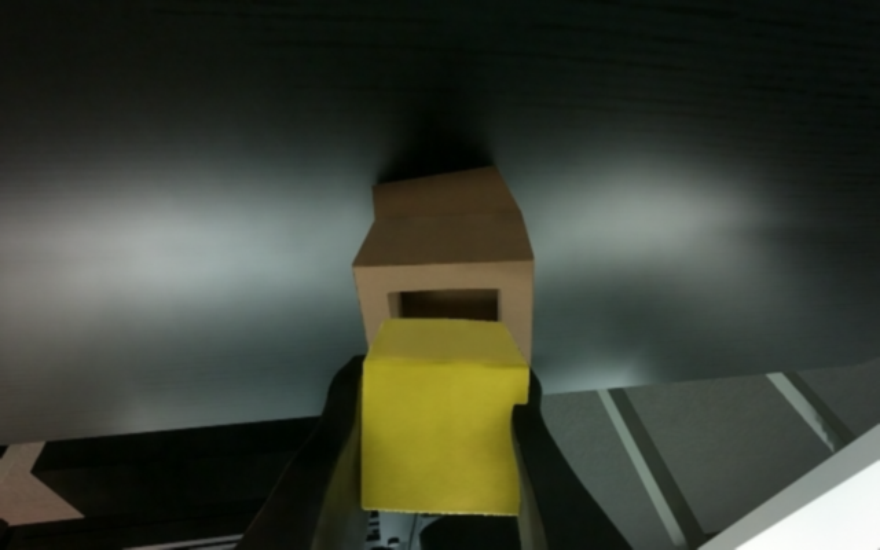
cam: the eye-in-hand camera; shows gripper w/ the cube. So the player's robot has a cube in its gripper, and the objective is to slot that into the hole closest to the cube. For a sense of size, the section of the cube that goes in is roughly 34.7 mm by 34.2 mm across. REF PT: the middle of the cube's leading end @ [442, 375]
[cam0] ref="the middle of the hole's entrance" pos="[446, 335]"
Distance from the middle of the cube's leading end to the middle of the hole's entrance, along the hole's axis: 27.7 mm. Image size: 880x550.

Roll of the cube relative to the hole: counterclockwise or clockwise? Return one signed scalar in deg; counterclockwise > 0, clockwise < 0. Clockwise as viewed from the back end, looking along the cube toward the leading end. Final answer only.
-5
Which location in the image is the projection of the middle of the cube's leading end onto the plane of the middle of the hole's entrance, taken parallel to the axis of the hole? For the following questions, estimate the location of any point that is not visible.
[446, 319]
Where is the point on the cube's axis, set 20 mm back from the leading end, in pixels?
[441, 407]
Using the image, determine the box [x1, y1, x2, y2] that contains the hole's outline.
[385, 287, 501, 376]
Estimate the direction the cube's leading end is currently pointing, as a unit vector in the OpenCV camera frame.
[0.02, -0.16, 0.99]
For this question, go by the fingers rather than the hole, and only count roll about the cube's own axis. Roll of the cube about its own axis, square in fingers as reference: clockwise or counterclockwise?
clockwise
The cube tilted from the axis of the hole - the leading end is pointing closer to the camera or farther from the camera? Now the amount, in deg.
21° farther
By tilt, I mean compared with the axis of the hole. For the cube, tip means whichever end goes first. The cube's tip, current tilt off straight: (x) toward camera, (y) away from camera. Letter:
y
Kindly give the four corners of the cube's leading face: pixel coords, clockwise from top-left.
[383, 316], [505, 320], [499, 433], [382, 428]
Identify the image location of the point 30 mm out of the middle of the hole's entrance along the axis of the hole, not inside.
[441, 398]
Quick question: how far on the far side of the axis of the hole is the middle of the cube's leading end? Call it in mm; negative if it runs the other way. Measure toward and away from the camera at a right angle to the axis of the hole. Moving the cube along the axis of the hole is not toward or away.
-6.8
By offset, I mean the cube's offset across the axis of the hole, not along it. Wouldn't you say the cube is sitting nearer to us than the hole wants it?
Yes
